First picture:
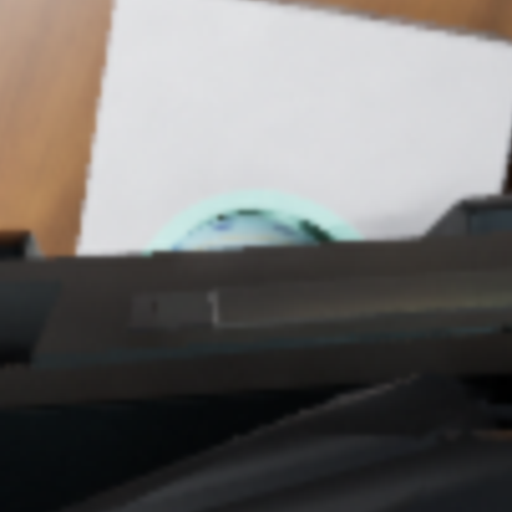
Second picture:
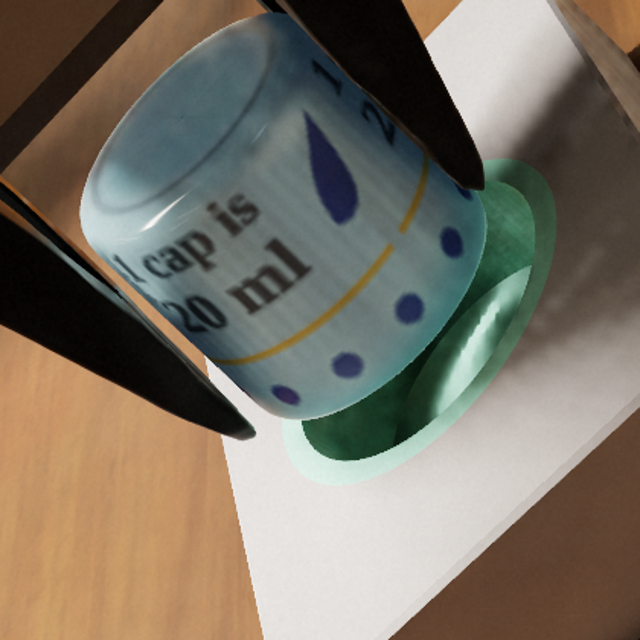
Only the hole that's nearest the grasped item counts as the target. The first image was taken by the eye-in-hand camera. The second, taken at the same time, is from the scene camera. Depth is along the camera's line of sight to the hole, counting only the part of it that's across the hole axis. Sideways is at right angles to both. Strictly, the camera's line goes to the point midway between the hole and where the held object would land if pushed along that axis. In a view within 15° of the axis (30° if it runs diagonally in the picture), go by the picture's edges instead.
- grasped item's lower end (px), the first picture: [247, 322]
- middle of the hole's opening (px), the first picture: [259, 324]
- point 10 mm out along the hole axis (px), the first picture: [254, 348]
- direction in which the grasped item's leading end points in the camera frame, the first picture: [0.01, -0.10, 1.00]
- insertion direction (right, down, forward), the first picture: [0.12, -0.10, 0.99]
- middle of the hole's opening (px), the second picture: [412, 318]
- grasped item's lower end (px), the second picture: [372, 303]
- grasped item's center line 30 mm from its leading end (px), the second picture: [182, 118]
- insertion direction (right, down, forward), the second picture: [0.64, 0.45, 0.62]
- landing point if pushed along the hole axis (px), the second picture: [398, 323]
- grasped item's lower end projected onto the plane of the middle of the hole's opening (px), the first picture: [249, 312]

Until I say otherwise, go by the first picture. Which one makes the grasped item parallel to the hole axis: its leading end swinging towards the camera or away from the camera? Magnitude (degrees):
towards, 1°

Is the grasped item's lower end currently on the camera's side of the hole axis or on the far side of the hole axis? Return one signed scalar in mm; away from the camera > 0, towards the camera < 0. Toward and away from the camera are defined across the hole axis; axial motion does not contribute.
-1.4

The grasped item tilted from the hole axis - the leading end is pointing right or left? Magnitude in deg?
left, 6°

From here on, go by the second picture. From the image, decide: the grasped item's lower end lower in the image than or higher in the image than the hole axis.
lower

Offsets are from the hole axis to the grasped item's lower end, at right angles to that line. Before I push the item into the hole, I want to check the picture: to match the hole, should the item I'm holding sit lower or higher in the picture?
higher

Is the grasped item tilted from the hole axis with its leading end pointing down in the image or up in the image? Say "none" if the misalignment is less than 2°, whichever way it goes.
down
